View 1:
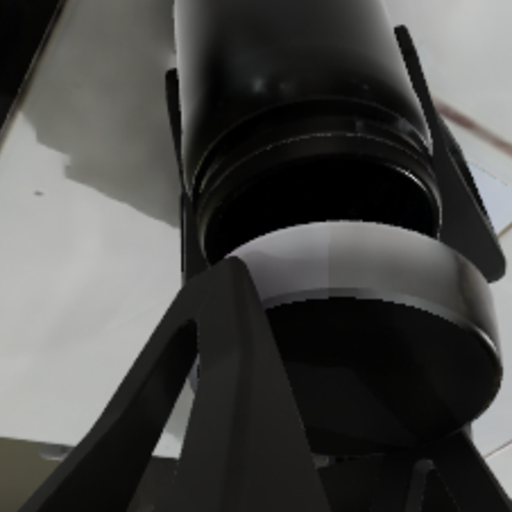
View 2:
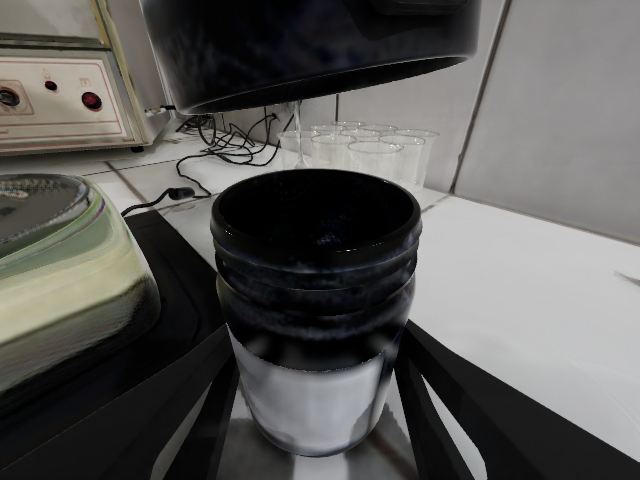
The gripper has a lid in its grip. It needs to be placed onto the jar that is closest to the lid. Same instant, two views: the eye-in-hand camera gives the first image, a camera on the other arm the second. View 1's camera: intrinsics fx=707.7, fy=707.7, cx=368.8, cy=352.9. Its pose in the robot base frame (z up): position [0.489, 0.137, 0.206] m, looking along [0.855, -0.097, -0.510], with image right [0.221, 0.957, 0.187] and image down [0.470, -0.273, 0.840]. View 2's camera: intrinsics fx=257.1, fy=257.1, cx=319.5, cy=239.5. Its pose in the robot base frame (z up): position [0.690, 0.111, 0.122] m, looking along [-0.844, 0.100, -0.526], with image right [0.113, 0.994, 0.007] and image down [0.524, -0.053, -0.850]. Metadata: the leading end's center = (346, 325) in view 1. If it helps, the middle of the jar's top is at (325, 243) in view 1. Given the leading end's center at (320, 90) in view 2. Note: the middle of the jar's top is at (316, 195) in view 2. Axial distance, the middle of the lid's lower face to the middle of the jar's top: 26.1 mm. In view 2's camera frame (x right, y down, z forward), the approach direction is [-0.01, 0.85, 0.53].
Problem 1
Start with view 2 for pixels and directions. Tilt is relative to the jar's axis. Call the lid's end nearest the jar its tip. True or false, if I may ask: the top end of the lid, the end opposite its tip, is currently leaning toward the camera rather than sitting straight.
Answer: False
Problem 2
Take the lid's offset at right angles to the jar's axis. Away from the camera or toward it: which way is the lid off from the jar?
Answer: away
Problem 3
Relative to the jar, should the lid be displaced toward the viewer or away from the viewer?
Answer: Toward the viewer
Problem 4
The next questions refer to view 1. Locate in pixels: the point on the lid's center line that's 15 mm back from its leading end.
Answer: (346, 382)
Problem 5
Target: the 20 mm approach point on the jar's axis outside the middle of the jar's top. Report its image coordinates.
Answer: (339, 310)
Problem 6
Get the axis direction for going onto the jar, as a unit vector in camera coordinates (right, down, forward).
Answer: [-0.19, -0.84, 0.51]
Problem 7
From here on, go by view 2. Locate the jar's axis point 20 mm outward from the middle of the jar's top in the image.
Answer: (316, 119)
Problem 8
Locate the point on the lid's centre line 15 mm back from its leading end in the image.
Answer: (309, 12)
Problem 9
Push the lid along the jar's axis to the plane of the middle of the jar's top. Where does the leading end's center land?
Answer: (320, 192)
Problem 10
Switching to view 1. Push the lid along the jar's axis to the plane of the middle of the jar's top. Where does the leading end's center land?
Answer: (328, 236)
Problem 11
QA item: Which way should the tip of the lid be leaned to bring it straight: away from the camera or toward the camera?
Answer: The tip should be leaned 4.6° toward the camera.
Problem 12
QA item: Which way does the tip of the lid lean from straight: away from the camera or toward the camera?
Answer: The tip leans 4.6° away from the camera.
